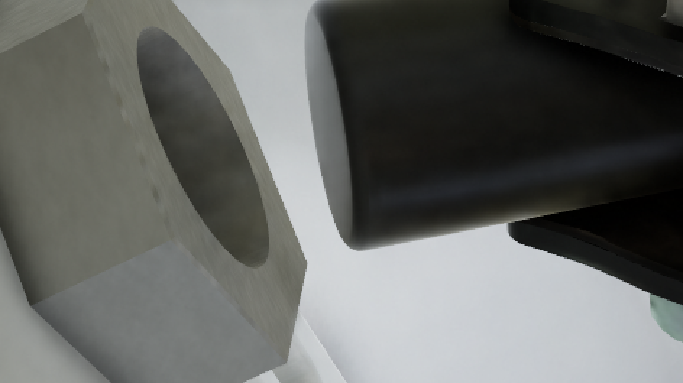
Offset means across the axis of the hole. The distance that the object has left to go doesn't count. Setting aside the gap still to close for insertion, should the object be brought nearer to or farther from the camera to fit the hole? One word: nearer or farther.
farther
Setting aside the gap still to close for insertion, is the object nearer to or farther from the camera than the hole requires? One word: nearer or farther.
nearer
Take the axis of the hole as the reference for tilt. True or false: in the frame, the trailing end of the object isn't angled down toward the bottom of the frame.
False
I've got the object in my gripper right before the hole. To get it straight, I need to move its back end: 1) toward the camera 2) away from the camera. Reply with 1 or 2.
1
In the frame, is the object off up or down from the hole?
down
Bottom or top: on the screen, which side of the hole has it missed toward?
bottom
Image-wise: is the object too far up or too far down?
Too far down
